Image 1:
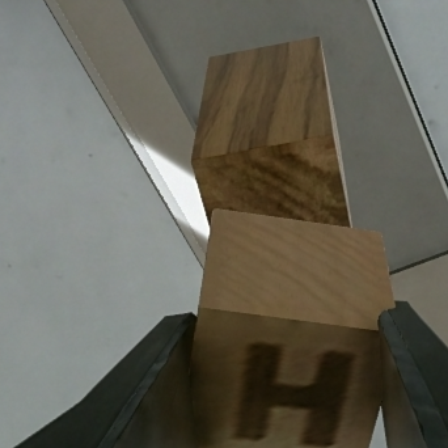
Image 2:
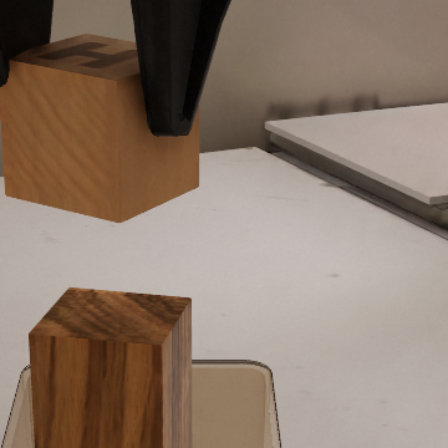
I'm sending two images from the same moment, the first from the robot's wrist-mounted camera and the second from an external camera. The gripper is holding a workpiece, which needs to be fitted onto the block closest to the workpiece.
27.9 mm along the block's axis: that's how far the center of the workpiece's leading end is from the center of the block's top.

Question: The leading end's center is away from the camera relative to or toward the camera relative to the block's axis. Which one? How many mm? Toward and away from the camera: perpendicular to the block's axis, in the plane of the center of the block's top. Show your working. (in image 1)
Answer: Image 1: leading end at [284, 289], block at [275, 209]
Image 2: leading end at [104, 192], block at [113, 314]
Let g be the gap along the axis, d the offset away from image 1's camera, and s the offset to the right in image 1
s ≈ 1.5 mm
In image 1 it looks 14.4 mm out along the axis: 0.5 g + 0.86 d - 0.01 s = 14.4
In image 2 it looks 26.3 mm out along the axis: 0.93 g + 0.33 d + 0.17 s = 26.3
Solving: g = 27.8 mm, d = 0.6 mm
=> Away, 0.6 mm
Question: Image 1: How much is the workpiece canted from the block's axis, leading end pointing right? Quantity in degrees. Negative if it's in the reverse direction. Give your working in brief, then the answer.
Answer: Leading end at [284, 289]
20 mm back along its center line: [284, 359]
If it were straight, that would be at [285, 362]
The difference has a component of 1.4 px left
At about 6.25 px/mm, that's 1.4 / 6.25 = 0.2 mm
Its rear end leans asin(0.2 / 20) = 1° that way, so its leading end points right
=> +1
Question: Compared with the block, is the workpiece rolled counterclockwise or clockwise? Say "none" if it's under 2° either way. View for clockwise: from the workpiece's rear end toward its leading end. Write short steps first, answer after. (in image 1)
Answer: Across its leading end, its midline runs from [202, 278] to [365, 300]
Matched to the block, that would run from [204, 303] to [365, 276]
So it's rolled about 21° clockwise
=> Clockwise
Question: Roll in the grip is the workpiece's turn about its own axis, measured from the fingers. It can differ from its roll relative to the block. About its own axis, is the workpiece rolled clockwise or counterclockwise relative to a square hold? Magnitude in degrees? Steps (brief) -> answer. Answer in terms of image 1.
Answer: Across its leading end, its midline runs from [202, 278] to [365, 300]
Square in the fingers, that would run from [202, 294] to [366, 285]
So it's rolled about 13° clockwise
=> Clockwise, 13°
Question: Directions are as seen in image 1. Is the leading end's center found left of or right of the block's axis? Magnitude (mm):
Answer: Right, 1.5 mm
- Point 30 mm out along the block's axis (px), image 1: [276, 294]
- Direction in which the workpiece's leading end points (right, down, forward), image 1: [-0.02, -0.47, 0.88]
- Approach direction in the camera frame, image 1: [-0.03, -0.50, 0.87]
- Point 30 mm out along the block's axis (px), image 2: [109, 183]
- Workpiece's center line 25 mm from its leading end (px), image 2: [101, 76]
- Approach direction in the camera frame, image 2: [-0.06, 0.91, 0.41]
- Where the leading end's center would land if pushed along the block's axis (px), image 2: [107, 312]
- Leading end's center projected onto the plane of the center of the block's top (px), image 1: [283, 211]
